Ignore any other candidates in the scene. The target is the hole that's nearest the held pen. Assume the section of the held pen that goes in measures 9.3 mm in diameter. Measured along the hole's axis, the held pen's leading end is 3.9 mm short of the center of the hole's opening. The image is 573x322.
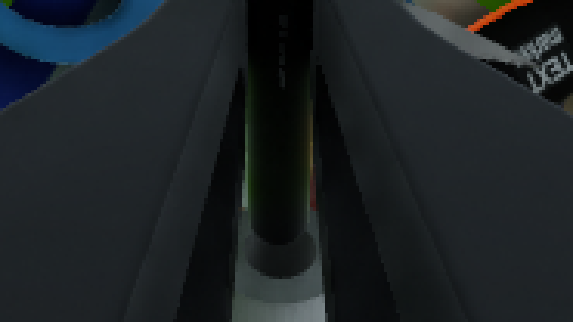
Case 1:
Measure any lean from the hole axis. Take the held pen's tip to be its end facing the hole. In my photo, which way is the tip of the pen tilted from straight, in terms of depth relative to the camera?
Away from the camera
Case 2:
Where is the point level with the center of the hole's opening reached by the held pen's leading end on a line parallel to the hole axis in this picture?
(277, 239)
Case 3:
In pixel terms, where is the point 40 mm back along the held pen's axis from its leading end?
(280, 32)
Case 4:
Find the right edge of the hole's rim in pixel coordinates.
(317, 251)
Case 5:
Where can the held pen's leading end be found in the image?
(278, 217)
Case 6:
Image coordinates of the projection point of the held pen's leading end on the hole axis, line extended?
(280, 227)
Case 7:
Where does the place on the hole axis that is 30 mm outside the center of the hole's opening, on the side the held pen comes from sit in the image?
(286, 73)
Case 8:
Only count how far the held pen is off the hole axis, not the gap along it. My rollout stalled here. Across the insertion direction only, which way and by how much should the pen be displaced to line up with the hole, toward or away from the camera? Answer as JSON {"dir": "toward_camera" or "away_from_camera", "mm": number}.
{"dir": "toward_camera", "mm": 2.0}
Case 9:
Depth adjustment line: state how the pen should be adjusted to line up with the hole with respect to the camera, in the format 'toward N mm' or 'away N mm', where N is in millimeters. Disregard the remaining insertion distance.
toward 2.0 mm
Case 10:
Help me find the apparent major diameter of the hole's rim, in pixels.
74 px
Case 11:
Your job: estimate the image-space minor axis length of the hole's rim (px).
56 px
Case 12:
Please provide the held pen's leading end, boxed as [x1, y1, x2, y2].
[247, 189, 309, 247]
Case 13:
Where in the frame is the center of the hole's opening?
(280, 249)
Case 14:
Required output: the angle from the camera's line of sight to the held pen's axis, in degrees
32°
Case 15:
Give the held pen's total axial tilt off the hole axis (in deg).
17°
